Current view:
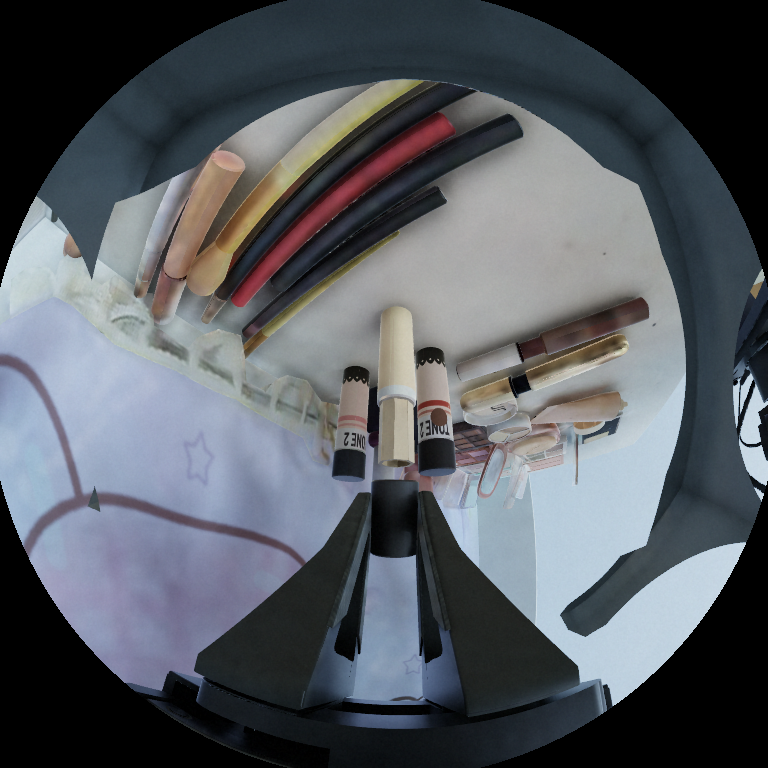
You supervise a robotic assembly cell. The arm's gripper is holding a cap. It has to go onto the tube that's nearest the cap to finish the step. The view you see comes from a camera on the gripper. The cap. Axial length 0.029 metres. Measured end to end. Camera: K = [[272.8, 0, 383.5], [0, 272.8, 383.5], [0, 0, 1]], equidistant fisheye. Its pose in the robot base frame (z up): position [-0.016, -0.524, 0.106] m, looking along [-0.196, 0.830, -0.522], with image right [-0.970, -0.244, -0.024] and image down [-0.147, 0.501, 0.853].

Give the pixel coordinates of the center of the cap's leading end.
(395, 480)
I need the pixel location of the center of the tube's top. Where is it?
(396, 463)
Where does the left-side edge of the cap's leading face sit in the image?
(371, 480)
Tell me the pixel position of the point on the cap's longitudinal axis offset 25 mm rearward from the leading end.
(393, 543)
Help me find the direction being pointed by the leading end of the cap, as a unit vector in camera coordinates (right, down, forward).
[0.02, -0.91, 0.40]
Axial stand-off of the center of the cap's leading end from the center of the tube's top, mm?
6 mm
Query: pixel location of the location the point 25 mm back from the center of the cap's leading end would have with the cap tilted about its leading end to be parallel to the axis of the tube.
(394, 544)
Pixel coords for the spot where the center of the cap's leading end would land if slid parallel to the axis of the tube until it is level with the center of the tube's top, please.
(395, 465)
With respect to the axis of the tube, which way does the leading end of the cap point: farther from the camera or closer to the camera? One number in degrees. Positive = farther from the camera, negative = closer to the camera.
-8
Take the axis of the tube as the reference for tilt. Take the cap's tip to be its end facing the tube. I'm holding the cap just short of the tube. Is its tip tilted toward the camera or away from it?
Toward the camera.
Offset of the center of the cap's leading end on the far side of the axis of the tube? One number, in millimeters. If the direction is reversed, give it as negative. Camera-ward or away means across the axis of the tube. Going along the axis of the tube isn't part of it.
2
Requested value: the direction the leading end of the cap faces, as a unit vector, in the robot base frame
[0.03, -0.13, -0.99]
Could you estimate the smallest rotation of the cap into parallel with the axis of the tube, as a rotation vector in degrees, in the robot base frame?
[7, 2, 0]
